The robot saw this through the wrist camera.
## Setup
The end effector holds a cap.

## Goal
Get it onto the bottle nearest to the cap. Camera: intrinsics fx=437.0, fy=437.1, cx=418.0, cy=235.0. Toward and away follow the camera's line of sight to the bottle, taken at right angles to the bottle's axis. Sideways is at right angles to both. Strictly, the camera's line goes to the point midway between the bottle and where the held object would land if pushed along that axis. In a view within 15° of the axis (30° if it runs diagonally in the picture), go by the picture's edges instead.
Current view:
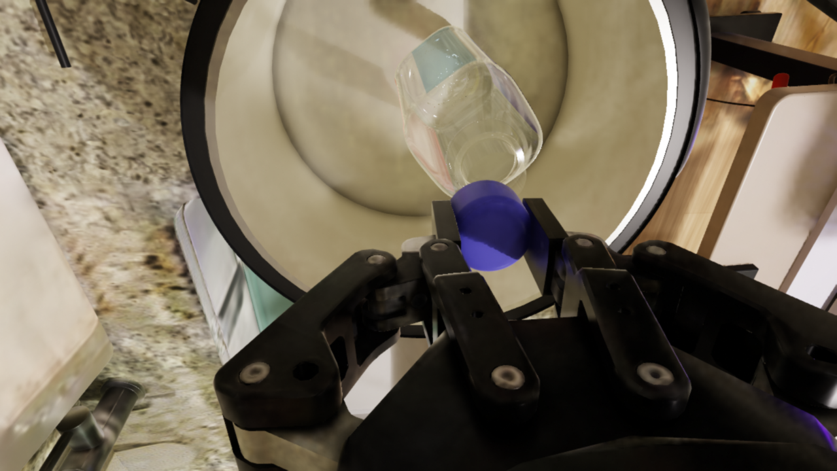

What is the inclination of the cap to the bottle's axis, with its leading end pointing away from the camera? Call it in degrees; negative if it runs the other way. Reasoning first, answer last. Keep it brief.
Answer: If it were straight, the cap would be seen about 34° from end-on
It's seen about 26° from end-on
Its back end leans 34 - 26 = 8° closer to the camera, so its leading end points farther from the camera
So: 8
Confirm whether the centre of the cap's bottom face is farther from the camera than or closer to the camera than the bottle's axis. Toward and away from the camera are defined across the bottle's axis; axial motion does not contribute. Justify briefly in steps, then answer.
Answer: Leading end at (483,217), bottle at (496,180)
Gap along the axis ≈ 16.3 mm
Pushed straight on, it lands at (475,197)
Its miss has a component of 6.4 px farther from the camera
Scale that way ≈ 2.01 px/mm
Offset = 6.4 / 2.01 = 3.2 mm
So: farther
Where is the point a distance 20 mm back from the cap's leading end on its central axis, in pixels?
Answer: (493,239)
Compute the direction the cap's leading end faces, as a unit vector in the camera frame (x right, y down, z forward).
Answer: [-0.04, -0.44, 0.90]
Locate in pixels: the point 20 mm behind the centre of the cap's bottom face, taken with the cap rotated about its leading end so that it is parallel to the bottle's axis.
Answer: (495,245)
